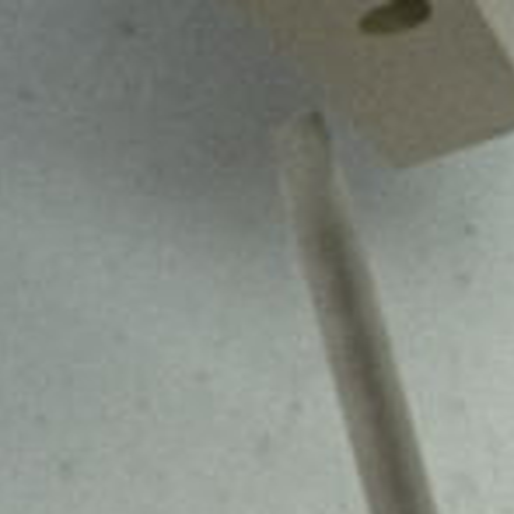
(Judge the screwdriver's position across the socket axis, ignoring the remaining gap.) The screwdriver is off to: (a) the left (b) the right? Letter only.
a
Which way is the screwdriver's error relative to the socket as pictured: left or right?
Left
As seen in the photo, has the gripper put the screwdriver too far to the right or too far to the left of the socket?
It has put it too far to the left.
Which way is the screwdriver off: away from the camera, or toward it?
toward
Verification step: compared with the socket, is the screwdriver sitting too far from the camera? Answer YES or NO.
NO
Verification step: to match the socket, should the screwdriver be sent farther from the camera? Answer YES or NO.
YES
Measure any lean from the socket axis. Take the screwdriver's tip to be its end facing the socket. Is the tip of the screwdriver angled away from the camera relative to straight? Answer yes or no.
yes
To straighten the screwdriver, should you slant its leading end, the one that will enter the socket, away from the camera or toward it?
toward
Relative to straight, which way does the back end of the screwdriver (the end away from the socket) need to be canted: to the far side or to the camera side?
Far side
